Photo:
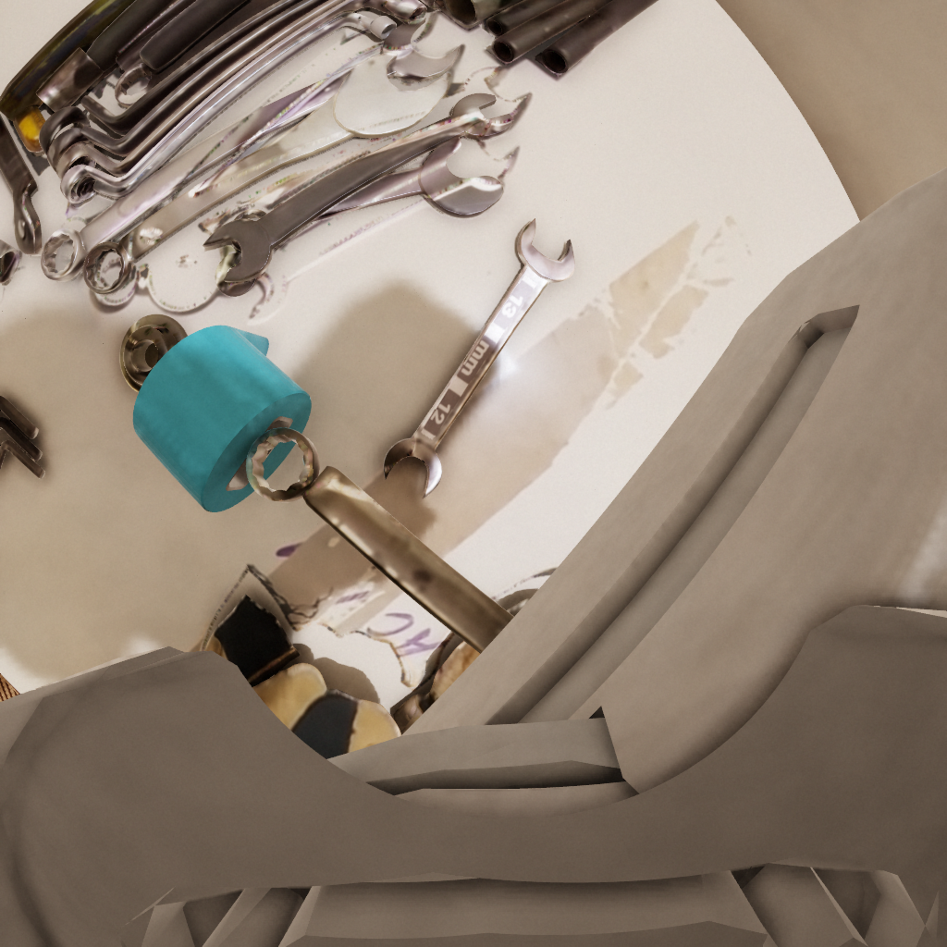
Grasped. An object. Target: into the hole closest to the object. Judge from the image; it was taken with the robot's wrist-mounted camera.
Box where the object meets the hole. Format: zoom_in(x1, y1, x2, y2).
zoom_in(210, 360, 490, 640)
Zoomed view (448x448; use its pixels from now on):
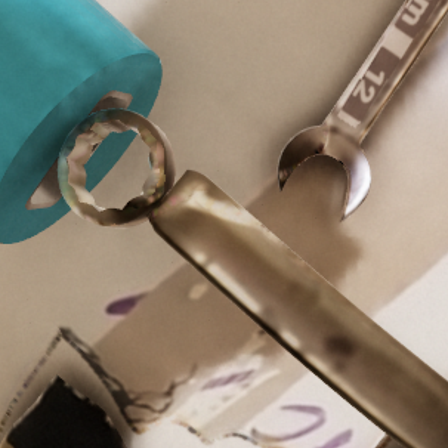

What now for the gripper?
Swing the object's rear end 5 deg farther from the camera, pivoting on its leading end. Roll it 8 deg counterclockwise, as seen from its rear end. Move the object 2 mm down in the image and 9 mm farther from the camera. Then push it straight in.

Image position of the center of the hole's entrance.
x=78, y=151

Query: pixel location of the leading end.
x=76, y=133

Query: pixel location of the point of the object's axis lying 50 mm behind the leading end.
x=270, y=305

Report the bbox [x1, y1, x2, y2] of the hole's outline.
[26, 95, 131, 204]

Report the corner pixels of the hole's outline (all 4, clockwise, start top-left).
x=104, y=95, x=131, y=100, x=56, y=201, x=26, y=204

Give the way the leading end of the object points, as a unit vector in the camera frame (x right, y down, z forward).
[-0.78, -0.62, 0.06]

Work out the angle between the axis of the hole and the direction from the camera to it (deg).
70 deg

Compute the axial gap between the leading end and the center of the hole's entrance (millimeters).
0 mm

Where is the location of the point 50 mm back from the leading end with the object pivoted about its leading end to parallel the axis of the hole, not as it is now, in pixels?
x=271, y=307

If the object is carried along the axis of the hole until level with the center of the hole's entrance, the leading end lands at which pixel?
x=75, y=131

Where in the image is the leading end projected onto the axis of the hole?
x=80, y=152
